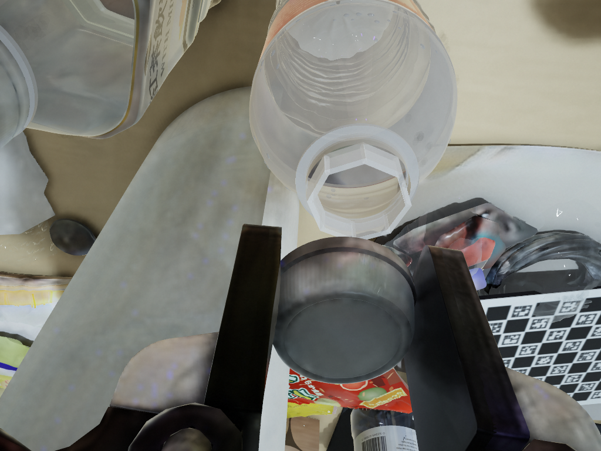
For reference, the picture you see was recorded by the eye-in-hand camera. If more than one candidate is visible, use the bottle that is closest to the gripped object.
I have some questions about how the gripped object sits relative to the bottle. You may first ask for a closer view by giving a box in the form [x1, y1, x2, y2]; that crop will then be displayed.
[200, 100, 540, 440]
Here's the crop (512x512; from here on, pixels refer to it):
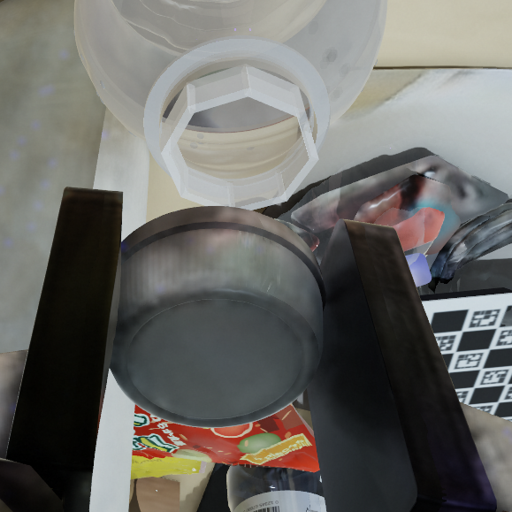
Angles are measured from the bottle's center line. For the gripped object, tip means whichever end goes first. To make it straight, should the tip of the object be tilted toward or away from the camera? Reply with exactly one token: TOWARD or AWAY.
TOWARD
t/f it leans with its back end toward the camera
true
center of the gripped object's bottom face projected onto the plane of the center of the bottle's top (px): x=205, y=179
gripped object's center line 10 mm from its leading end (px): x=214, y=354
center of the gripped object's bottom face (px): x=210, y=296
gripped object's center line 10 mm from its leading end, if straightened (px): x=213, y=358
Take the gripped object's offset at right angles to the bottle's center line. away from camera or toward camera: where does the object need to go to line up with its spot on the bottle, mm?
toward camera, 4.0 mm
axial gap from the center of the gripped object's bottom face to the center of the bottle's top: 24.9 mm
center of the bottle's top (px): x=239, y=156
